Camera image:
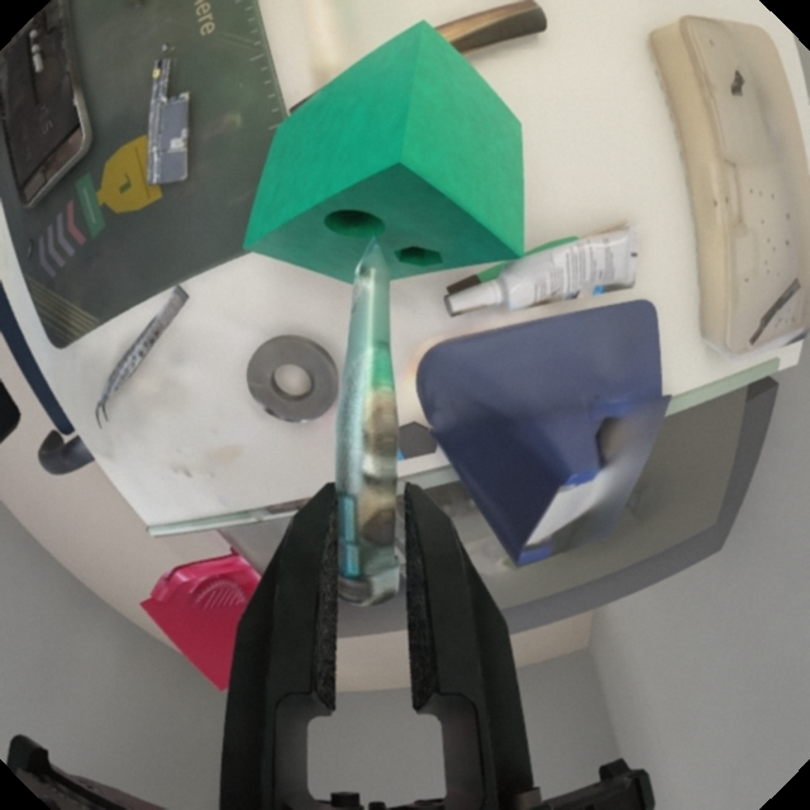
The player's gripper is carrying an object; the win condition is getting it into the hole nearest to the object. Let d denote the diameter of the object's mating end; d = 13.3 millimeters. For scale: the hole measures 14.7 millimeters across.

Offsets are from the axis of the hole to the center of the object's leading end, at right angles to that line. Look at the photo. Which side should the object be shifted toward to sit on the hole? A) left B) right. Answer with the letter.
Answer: A
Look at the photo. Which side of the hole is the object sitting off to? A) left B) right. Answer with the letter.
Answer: B
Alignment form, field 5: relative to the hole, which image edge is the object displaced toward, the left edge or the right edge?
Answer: Right edge
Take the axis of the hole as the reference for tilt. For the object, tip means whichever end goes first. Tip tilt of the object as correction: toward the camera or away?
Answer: As correction, the tip should be tilted 6° away from the camera.
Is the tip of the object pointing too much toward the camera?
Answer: Yes
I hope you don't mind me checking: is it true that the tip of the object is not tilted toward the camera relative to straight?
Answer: No
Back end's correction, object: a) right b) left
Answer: b
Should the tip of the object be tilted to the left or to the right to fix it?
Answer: The tip should be tilted to the right.
